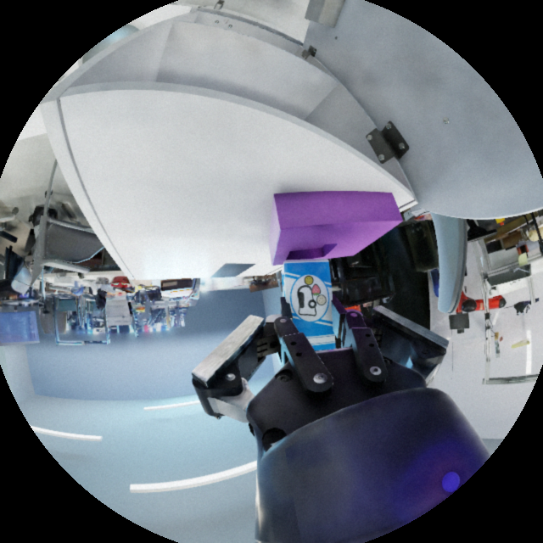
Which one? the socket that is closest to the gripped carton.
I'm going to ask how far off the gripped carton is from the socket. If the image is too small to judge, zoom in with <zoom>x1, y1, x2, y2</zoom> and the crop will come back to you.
<zoom>240, 230, 400, 390</zoom>
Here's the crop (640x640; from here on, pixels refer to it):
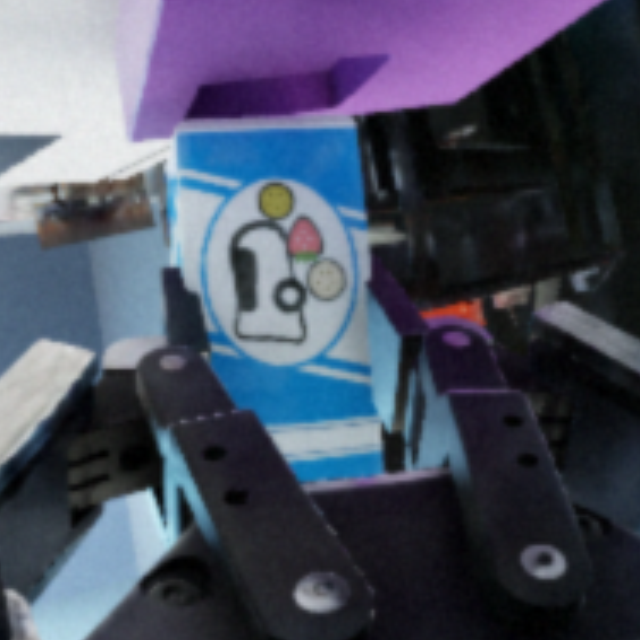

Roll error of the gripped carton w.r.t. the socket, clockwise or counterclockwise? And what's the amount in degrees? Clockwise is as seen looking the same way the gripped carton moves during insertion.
Counterclockwise, 2°

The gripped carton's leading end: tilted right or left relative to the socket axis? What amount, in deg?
Right, 5°

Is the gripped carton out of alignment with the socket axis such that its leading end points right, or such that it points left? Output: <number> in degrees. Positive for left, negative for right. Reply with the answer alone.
-5

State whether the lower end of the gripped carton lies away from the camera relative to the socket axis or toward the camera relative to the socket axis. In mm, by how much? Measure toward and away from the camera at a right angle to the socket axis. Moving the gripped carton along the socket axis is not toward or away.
Unclear from this view: somewhere between 3.0 mm toward and 10.0 mm away. A closer look or another angle would help.
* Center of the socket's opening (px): (280, 93)
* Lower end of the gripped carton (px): (252, 137)
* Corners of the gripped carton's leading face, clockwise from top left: (176, 119), (355, 111), (312, 151), (165, 159)
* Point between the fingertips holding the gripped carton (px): (268, 295)
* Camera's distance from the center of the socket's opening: 18.2 cm
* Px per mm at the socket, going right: 4.4
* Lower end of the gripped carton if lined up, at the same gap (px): (288, 129)
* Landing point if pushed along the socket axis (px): (245, 101)
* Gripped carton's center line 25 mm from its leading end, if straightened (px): (271, 244)
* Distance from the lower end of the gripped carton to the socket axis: 8.5 mm
